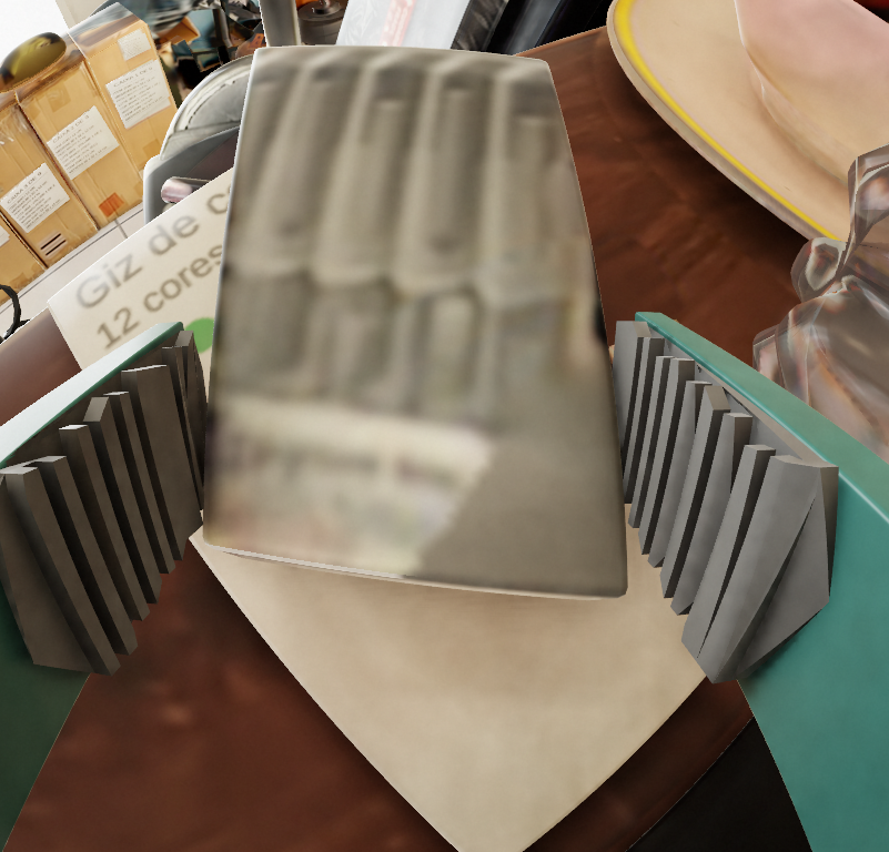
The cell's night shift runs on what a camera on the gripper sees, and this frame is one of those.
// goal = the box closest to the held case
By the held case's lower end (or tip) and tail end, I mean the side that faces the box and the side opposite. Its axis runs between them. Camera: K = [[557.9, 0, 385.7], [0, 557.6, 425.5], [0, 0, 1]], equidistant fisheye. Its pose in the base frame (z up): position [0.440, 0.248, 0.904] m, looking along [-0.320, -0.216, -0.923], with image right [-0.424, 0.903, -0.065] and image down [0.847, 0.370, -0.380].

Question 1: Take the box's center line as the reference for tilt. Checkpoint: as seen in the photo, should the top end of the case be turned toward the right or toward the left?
right
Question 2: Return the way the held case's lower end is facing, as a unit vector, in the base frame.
[-0.17, -0.07, -0.98]
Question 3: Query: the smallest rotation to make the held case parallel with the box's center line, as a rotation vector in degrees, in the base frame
[4, -10, 0]
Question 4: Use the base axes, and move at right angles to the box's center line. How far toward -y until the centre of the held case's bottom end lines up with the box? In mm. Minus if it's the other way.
7
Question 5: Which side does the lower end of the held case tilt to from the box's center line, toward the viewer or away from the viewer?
Away
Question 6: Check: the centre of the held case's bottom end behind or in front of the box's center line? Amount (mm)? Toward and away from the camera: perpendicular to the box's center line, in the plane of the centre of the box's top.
10 mm behind
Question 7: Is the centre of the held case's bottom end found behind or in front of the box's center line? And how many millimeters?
10 mm behind
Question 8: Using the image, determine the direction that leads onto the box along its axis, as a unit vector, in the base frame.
[0.00, 0.00, -1.00]
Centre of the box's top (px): (348,423)
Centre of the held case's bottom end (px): (410,303)
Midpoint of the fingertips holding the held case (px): (409,396)
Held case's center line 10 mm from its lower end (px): (408,277)
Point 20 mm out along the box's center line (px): (333,377)
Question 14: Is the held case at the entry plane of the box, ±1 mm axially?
No
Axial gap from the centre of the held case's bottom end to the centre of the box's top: 24 mm
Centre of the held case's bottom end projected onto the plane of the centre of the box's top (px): (413,368)
